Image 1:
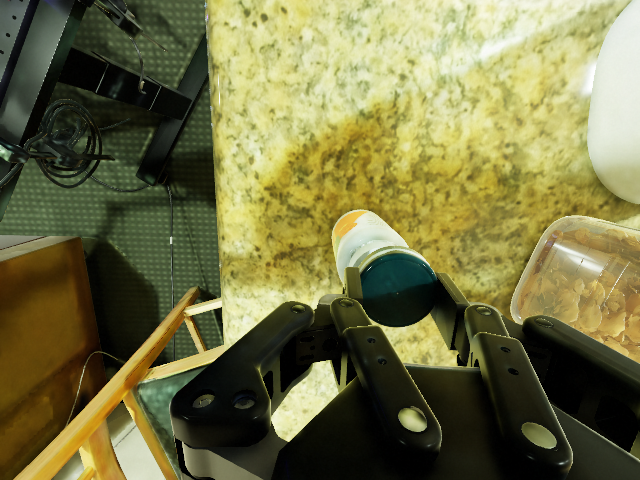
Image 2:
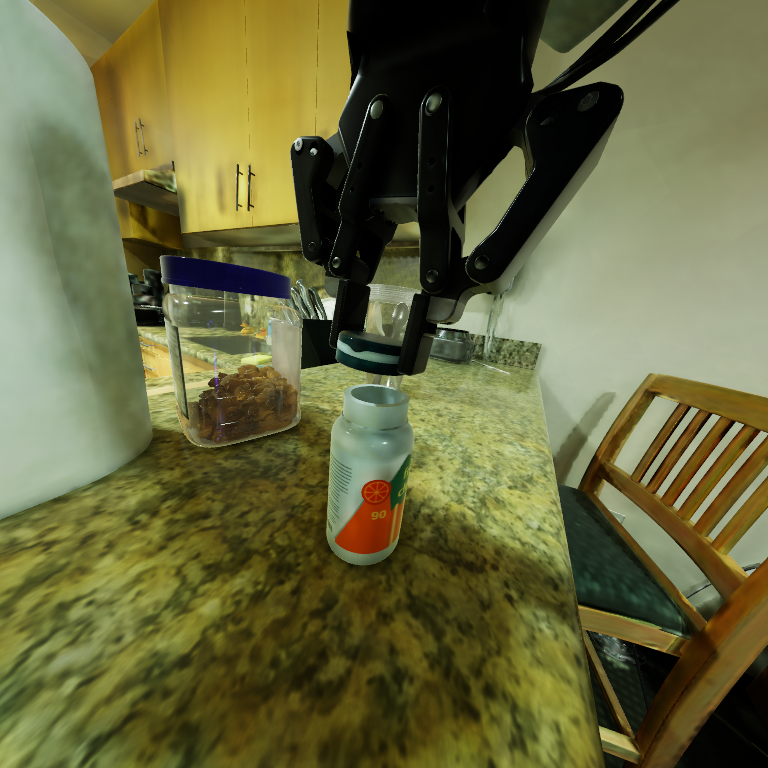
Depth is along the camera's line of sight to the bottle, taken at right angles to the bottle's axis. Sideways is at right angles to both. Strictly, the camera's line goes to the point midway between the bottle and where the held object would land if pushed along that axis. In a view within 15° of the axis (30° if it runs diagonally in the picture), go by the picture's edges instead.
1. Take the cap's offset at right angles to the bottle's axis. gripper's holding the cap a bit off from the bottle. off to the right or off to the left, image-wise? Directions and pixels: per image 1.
to the right
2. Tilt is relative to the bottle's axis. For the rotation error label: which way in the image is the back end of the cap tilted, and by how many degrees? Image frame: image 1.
Left, 5°
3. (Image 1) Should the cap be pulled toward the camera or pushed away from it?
pushed
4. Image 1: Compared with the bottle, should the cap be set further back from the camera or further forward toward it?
Further back
